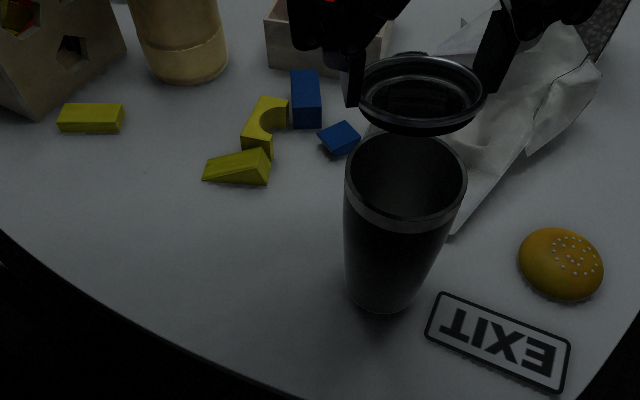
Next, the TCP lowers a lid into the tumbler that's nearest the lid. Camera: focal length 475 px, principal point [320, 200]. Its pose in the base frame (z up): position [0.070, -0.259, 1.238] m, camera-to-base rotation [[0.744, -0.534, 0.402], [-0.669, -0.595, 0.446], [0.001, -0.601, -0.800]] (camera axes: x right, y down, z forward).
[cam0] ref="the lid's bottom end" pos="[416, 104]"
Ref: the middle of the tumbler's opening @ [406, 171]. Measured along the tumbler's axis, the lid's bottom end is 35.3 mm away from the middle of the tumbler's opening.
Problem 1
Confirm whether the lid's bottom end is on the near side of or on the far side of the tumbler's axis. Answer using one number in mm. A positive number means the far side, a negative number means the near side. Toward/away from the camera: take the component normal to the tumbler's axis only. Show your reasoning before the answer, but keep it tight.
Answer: Bottom at [416, 104], tumbler at [406, 171]
Gap along the axis ≈ 35.3 mm
Pushed straight in, it lands at [407, 148]
Its miss has a component of 22.3 px to the far side
Scale that way ≈ 1.24 px/mm
Offset = 22.3 / 1.24 = 18.0 mm
So: 18.0
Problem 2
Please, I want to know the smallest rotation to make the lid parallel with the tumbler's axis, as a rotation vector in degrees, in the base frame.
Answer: [9, -6, 0]
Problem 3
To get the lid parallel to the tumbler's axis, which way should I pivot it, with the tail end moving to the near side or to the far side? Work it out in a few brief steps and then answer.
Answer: Bottom at [416, 104]
10 mm back along its center line: [418, 87]
If it were straight, that would be at [419, 89]
The difference has a component of 2.1 px to the far side
At about 1.23 px/mm, that's 2.1 / 1.23 = 1.7 mm
Its tail end leans asin(1.7 / 10) = 10° that way, so its bottom points to the near side
So: near side
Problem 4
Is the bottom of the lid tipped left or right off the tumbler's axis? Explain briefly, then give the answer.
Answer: Bottom at [416, 104]
10 mm back along its center line: [418, 87]
If it were straight, that would be at [419, 89]
The difference has a component of 1.6 px left
At about 1.91 px/mm, that's 1.6 / 1.91 = 0.8 mm
Its tail end leans asin(0.8 / 10) = 5° that way, so its bottom points right
So: right
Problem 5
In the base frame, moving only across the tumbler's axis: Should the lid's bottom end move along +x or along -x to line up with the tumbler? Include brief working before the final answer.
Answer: Move right ≈ 2.3 mm, along [0.54, -0.84, 0.00]
Move to the far side ≈ -17.9 mm, along [0.84, 0.54, 0.00]
x: 2.3 × 0.54 + -17.9 × 0.84 = -13.8 mm
So: -x
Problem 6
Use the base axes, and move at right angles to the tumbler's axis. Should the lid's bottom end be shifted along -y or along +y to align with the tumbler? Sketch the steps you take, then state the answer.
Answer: Move right ≈ 2.3 mm, along [0.54, -0.84, 0.00]
Move to the far side ≈ -17.9 mm, along [0.84, 0.54, 0.00]
y: 2.3 × -0.84 + -17.9 × 0.54 = -11.6 mm
So: -y
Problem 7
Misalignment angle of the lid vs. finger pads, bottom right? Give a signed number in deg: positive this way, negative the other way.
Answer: 0
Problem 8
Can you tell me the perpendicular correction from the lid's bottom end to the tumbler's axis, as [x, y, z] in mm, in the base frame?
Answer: [-13.8, -11.6, 0.0]
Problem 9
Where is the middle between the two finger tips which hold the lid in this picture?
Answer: [414, 96]
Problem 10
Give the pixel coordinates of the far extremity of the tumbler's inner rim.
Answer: [414, 132]
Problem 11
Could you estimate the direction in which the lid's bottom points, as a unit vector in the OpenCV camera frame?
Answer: [0.04, 0.74, 0.67]
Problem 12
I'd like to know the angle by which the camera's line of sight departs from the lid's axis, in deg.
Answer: 59
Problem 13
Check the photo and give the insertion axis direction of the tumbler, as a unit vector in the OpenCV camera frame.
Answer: [0.00, 0.60, 0.80]
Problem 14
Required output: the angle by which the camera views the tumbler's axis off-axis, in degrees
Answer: 41
